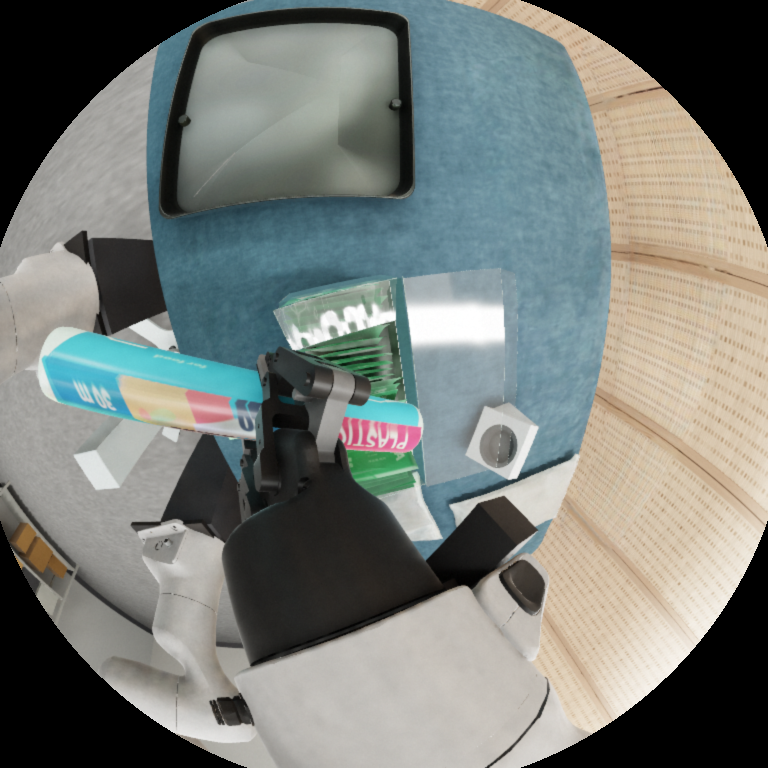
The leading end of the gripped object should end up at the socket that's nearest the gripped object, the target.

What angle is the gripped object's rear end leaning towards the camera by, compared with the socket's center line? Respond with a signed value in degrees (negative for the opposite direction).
0

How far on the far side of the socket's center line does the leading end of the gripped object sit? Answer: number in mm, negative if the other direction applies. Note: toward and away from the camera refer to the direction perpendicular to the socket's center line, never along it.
1
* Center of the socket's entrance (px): (497, 446)
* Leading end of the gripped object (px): (406, 428)
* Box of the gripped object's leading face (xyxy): [390, 404, 424, 452]
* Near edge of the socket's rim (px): (513, 447)
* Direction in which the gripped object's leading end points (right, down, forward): [0.77, 0.19, 0.61]
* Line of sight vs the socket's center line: 27 degrees

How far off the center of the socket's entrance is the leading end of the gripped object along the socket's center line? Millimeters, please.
Can't tell exactly at this size: probably 167 to 209 mm. A closer look would settle it.
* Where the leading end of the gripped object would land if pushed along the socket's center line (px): (498, 439)
